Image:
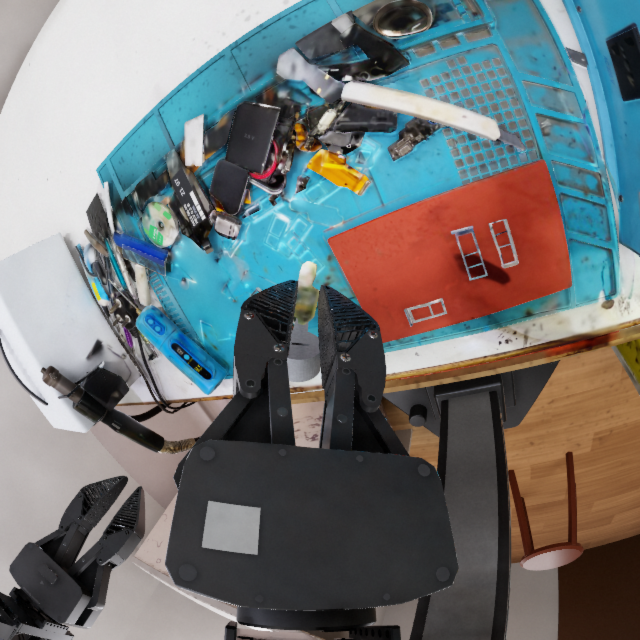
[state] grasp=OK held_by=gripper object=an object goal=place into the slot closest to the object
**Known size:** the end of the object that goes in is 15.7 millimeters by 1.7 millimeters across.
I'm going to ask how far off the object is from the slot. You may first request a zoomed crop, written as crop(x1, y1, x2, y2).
crop(230, 230, 380, 380)
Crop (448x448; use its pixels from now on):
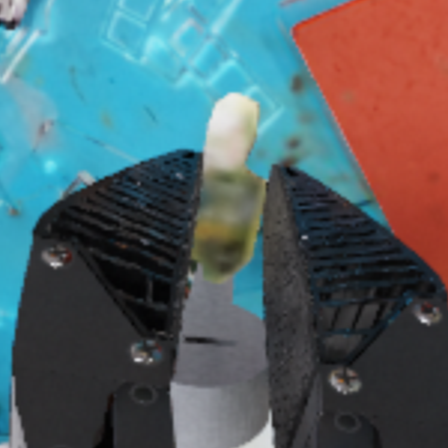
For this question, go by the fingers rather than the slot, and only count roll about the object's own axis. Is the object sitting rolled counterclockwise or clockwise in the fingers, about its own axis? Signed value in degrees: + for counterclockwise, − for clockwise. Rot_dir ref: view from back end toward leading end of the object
+1
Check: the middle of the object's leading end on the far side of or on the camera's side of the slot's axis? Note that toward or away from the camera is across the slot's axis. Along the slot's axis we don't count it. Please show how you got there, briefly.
Leading end at [216, 283], slot at [202, 340]
Gap along the axis ≈ 18.8 mm
Pushed straight in, it lands at [212, 349]
Its miss has a component of 8.6 px towards the camera
Scale that way ≈ 2.56 px/mm
Offset = 8.6 / 2.56 = 3.4 mm
Answer: Camera's side
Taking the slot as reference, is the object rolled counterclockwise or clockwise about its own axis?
Counterclockwise
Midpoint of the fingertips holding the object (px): [234, 172]
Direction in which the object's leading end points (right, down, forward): [-0.09, 0.86, 0.50]
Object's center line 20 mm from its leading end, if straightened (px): [221, 205]
